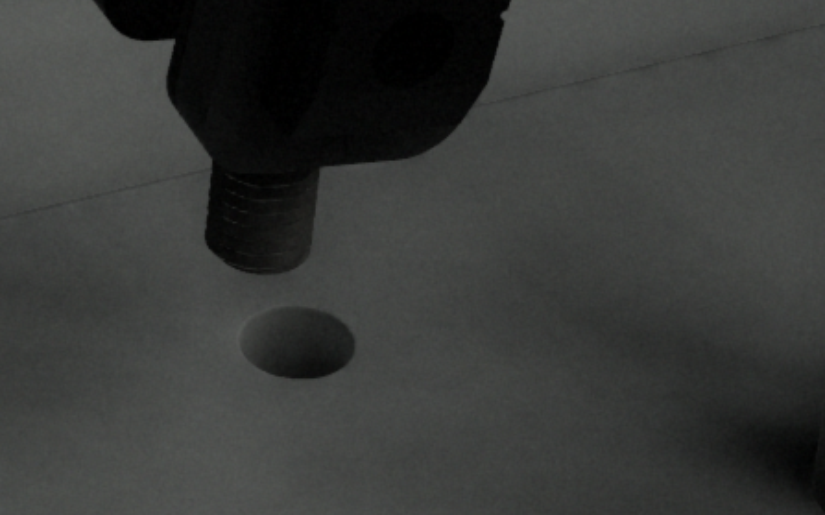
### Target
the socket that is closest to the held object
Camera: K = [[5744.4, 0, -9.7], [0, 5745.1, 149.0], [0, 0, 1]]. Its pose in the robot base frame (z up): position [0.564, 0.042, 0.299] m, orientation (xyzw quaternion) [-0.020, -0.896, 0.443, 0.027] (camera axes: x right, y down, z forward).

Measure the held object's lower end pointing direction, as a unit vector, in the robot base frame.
[0.03, 0.02, -1.00]
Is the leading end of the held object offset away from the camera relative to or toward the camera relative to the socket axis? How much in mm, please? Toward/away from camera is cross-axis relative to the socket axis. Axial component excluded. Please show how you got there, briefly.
Lower end at [257, 244], socket at [296, 341]
Gap along the axis ≈ 13.8 mm
Pushed straight in, it lands at [247, 384]
Its miss has a component of 46.8 px toward the camera
Scale that way ≈ 8.1 px/mm
Offset = 46.8 / 8.1 = 5.8 mm
Answer: Toward, 5.8 mm
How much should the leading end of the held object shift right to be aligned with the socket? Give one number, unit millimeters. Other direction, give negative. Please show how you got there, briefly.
Lower end at [257, 244], socket at [296, 341]
Gap along the axis ≈ 13.8 mm
Pushed straight in, it lands at [247, 384]
Its miss has a component of 46.1 px left
Scale that way ≈ 12.81 px/mm
Offset = 46.1 / 12.81 = 3.6 mm
Answer: 3.6
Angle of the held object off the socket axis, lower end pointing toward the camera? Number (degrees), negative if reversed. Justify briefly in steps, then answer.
If it were straight, the held object would be seen about 52° from end-on
It's seen about 53° from end-on
Its top leans 53 - 52 = 1° away from the camera, so its lower end points toward the camera
Answer: 1
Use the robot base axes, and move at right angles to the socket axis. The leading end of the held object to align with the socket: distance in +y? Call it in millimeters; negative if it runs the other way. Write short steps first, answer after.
Move right ≈ 3.6 mm, along [-0.99, 0.15, 0.00]
Move away from the camera ≈ 5.8 mm, along [-0.15, -0.99, 0.00]
y: 3.6 × 0.15 + 5.8 × -0.99 = -5.2 mm
Answer: -5.2
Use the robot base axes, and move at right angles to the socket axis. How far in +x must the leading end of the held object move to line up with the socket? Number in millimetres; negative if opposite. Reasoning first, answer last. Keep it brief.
Move right ≈ 3.6 mm, along [-0.99, 0.15, 0.00]
Move away from the camera ≈ 5.8 mm, along [-0.15, -0.99, 0.00]
x: 3.6 × -0.99 + 5.8 × -0.15 = -4.4 mm
Answer: -4.4
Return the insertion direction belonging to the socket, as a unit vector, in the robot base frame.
[0.00, 0.00, -1.00]
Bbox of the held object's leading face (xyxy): [204, 212, 310, 277]
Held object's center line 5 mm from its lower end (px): [263, 192]
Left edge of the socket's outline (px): [239, 336]
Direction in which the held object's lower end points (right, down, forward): [-0.06, 0.81, 0.58]
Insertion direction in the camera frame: [-0.03, 0.79, 0.61]
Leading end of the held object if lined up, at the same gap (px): [308, 202]
